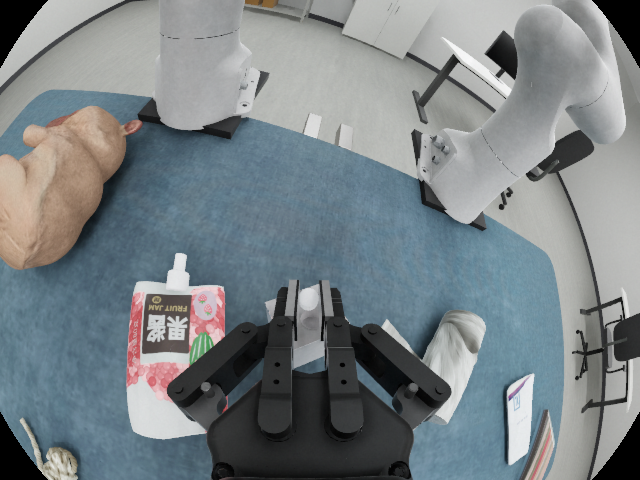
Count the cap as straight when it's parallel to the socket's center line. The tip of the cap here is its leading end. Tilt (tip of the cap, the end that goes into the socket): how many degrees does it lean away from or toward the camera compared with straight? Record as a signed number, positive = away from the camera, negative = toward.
26.6°

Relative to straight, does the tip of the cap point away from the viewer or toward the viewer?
away

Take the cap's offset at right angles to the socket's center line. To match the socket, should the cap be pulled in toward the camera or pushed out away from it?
Pulled in

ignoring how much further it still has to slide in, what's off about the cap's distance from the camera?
it's too far

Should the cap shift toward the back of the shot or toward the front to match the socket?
Toward the front

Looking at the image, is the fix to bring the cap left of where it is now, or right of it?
The fix is to bring it right.

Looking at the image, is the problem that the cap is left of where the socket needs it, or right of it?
It's left of it.
